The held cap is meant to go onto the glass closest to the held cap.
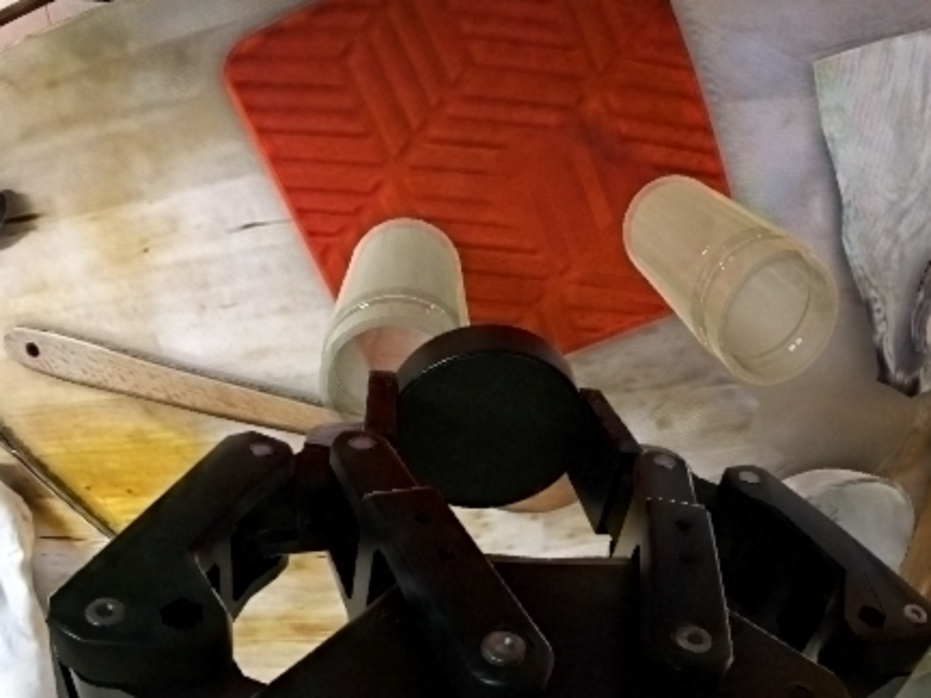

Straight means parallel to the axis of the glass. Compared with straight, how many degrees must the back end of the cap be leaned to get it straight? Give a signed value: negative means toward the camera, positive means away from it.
-5°
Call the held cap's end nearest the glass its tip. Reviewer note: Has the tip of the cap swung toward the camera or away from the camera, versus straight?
The tip has swung 5° toward the camera.
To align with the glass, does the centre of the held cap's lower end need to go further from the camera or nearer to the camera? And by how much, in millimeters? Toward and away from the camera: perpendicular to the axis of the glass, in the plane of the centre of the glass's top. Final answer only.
3.4 mm further
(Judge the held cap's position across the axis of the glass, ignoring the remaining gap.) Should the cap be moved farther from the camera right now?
Yes
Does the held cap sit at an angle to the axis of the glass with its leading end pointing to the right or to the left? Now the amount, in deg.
1 degree left
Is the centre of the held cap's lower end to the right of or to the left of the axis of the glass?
Right
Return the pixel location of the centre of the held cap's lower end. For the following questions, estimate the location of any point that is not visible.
[483, 408]
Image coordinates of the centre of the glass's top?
[394, 387]
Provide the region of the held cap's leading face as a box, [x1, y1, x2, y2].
[387, 323, 577, 478]
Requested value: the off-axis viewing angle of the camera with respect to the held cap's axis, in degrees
37
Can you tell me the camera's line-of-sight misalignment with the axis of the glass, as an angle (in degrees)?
30
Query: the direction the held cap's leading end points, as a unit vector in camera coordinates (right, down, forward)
[0.09, -0.46, 0.88]
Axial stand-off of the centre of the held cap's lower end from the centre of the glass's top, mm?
17.9 mm
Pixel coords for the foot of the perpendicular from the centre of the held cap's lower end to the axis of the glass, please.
[390, 420]
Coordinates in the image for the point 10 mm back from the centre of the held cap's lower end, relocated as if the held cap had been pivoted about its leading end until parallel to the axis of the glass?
[486, 429]
